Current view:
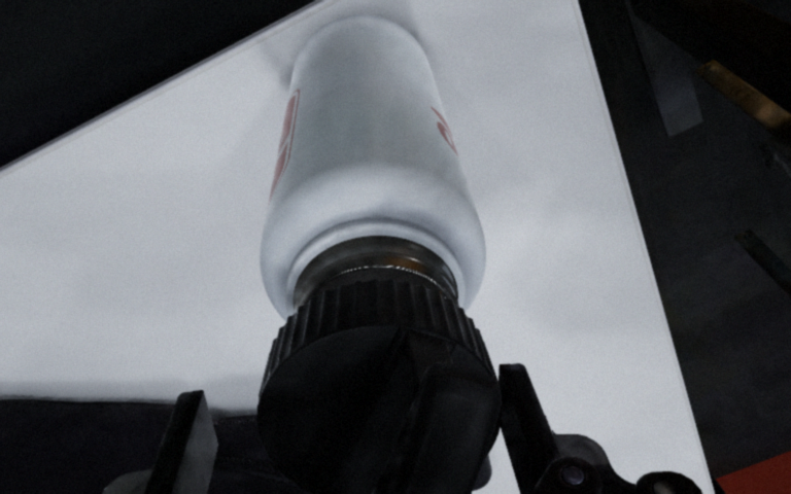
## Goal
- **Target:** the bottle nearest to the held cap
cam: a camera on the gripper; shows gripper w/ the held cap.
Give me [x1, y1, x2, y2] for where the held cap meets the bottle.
[120, 94, 520, 494]
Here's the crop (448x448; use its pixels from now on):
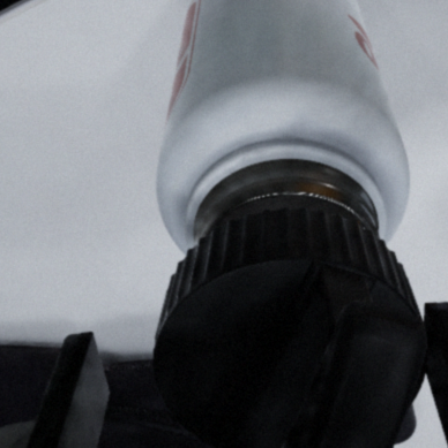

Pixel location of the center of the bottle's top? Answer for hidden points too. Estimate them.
(288, 263)

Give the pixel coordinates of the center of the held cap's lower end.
(289, 310)

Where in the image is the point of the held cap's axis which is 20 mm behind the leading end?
(292, 362)

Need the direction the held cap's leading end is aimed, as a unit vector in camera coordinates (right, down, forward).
[-0.06, -0.48, 0.88]

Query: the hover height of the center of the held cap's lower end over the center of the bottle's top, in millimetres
25

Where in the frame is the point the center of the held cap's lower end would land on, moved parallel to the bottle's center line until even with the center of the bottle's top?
(285, 248)

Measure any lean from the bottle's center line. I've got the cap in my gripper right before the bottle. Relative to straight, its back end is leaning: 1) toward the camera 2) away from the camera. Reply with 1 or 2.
1

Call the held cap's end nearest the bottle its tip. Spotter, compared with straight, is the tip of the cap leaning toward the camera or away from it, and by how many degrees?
Away from the camera, 8°

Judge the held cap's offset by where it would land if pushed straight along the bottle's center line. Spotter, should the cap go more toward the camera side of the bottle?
No

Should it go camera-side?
No.

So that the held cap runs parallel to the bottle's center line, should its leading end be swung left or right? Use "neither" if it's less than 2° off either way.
neither

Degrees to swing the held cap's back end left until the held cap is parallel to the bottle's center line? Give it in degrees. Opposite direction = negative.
0
